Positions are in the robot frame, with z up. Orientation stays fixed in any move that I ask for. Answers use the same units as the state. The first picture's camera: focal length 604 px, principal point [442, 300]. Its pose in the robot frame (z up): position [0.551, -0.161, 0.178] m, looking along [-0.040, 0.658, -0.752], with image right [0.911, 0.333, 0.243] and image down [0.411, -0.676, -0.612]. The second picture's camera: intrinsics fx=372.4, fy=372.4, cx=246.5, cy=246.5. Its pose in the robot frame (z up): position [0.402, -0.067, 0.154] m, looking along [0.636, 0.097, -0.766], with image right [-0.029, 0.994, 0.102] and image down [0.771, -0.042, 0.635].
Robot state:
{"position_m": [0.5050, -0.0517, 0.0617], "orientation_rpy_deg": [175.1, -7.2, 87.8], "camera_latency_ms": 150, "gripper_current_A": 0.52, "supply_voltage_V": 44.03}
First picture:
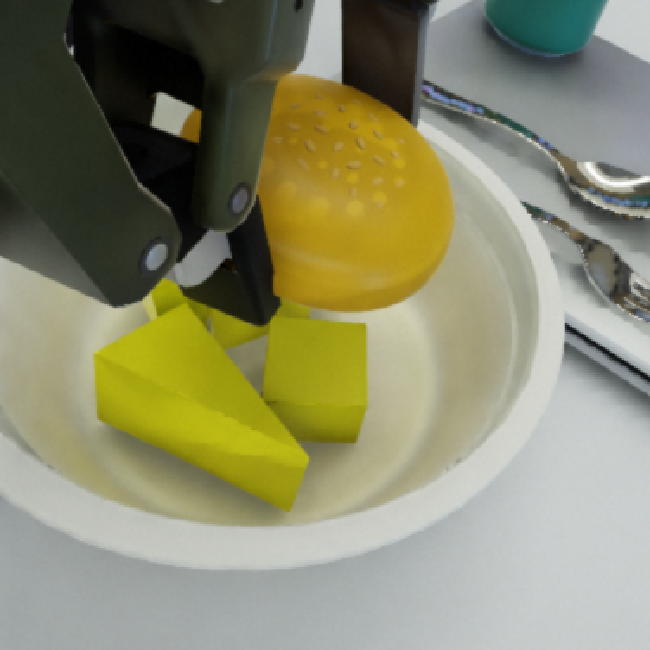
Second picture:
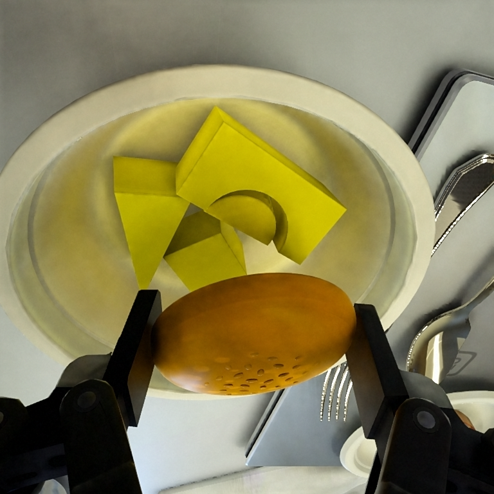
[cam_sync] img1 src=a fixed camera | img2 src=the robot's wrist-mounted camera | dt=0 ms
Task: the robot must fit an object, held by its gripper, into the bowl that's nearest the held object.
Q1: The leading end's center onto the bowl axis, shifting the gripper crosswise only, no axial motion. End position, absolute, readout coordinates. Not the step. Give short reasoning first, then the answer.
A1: Now at [0.5050, -0.0517, 0.0617]
Move by [-0.0051, -0.0096, 0.0000]
x: 0.5050 - 0.0051 = 0.4999
y: -0.0517 - 0.0096 = -0.0613
z: 0.0617 + 0.0000 = 0.0617
Final answer: [0.4999, -0.0613, 0.0617]
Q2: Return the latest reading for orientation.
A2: [175.1, -7.2, 87.8]
